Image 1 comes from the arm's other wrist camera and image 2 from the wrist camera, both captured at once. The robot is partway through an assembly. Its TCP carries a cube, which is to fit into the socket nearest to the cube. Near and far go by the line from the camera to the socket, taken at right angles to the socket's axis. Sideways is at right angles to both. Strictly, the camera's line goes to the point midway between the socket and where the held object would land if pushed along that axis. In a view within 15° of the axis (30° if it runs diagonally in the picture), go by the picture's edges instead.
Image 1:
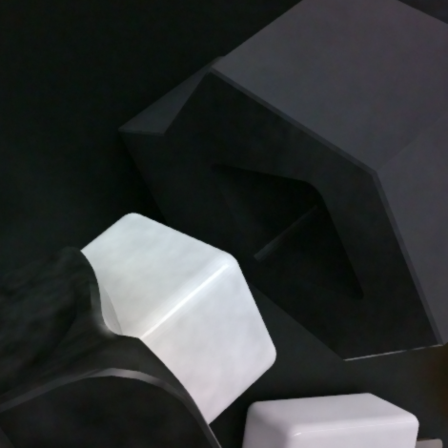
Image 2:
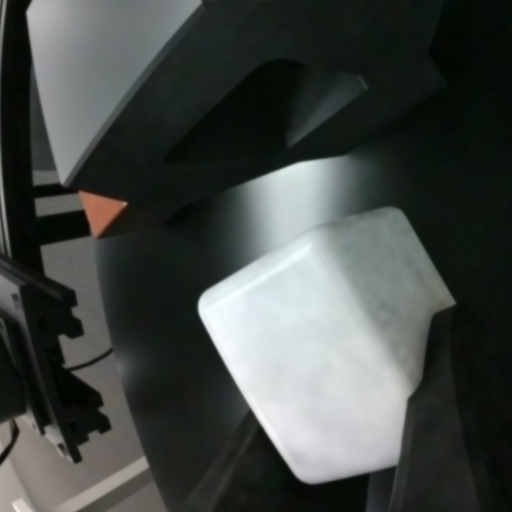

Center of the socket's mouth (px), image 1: (282, 228)
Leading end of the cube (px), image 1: (205, 278)
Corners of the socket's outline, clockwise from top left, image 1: (206, 161), (316, 183), (368, 303), (256, 263)
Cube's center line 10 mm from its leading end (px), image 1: (168, 310)
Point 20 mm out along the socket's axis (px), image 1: (212, 285)
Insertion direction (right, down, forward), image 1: [0.77, -0.58, 0.26]
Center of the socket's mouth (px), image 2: (275, 118)
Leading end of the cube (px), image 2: (302, 246)
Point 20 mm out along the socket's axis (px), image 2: (327, 218)
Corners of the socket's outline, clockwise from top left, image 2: (155, 166), (268, 55), (378, 80), (280, 155)
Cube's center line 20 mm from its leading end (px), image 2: (361, 350)
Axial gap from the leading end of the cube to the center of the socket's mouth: 22.2 mm
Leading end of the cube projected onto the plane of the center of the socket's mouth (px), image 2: (245, 133)
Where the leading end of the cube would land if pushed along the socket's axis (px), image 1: (285, 213)
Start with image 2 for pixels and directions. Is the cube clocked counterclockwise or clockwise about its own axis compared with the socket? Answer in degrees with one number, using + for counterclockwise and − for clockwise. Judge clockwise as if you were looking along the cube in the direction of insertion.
-6.5
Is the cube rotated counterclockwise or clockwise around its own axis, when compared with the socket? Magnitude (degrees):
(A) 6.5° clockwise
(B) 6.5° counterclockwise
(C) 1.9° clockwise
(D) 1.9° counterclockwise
A
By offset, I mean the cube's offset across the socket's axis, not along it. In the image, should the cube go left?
No
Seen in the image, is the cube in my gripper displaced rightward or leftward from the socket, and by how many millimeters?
Leftward, 6.0 mm
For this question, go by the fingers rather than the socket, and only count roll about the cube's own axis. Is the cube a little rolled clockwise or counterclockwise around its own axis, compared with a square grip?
Clockwise
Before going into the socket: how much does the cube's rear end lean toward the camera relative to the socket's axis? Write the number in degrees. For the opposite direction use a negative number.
1.5
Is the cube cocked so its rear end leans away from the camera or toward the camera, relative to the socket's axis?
Toward
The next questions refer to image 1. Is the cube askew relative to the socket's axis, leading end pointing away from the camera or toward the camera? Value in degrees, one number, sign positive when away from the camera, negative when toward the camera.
0.9
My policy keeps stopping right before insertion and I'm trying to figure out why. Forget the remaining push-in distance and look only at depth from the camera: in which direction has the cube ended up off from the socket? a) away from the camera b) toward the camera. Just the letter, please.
b
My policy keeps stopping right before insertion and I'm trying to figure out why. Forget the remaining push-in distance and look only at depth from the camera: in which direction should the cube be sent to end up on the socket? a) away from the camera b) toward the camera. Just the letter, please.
a
